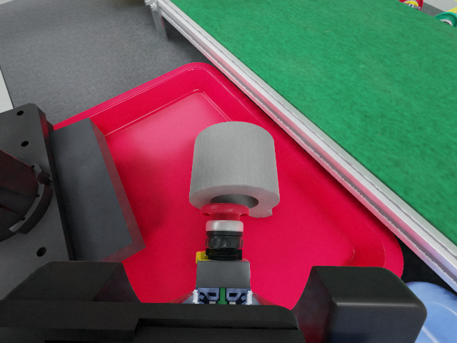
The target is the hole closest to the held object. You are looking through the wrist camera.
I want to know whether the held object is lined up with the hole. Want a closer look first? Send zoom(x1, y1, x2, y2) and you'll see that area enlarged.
zoom(150, 150, 310, 310)
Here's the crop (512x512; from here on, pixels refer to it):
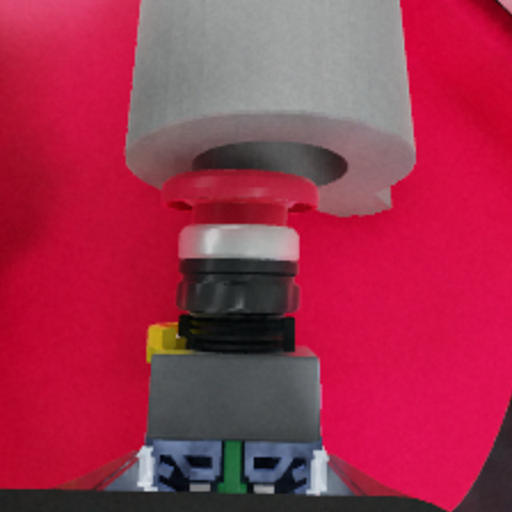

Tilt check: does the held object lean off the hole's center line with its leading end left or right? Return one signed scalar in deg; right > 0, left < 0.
0

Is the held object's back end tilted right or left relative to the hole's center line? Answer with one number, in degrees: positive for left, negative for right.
0

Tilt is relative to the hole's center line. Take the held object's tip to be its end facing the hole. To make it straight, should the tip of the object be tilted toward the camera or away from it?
The tip should be tilted 9° away from the camera.

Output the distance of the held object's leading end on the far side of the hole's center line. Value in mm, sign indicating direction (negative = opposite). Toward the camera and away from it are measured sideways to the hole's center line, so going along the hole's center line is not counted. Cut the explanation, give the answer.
-5.0
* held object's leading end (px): (240, 175)
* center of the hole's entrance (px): (269, 169)
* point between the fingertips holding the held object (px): (227, 469)
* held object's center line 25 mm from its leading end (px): (238, 279)
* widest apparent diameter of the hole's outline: 157 px
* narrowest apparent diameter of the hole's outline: 51 px
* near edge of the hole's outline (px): (271, 140)
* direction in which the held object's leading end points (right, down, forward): [0.02, -0.95, 0.31]
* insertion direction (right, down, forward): [0.01, -0.89, 0.46]
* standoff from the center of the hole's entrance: 3.4 mm
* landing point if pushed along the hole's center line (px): (241, 162)
